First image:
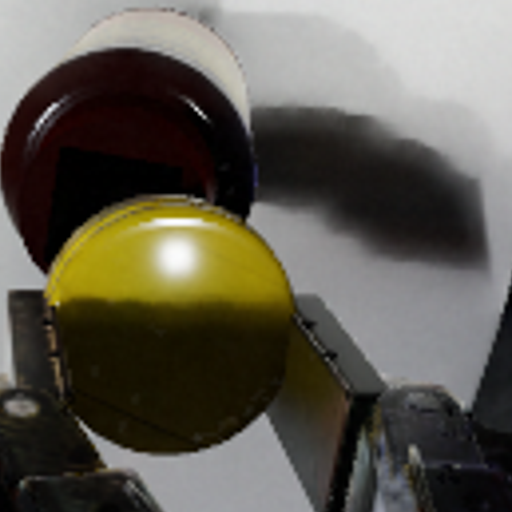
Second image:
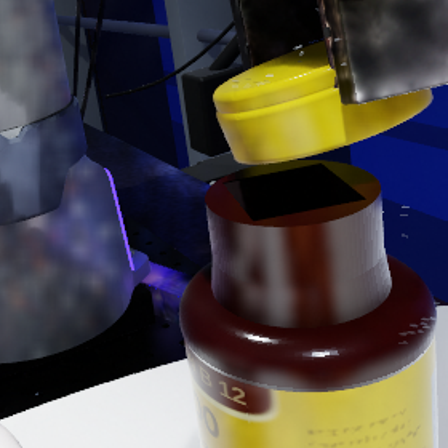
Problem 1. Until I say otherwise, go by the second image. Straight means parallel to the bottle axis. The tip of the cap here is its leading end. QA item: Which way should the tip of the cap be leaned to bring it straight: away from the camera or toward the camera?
The tip should be leaned 6° away from the camera.

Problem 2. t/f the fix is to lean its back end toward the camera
true

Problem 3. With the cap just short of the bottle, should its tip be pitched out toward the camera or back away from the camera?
Back away from the camera

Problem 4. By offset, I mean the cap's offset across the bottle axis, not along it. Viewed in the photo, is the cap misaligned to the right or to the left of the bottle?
Right

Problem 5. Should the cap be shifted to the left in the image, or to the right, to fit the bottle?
It should be shifted to the left.

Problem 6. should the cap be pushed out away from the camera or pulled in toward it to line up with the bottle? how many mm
pulled in toward the camera, 15 mm

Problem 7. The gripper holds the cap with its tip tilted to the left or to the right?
The tip is tilted to the right.

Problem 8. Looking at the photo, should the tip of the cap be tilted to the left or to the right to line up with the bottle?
To the left.

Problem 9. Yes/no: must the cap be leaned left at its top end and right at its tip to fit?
no
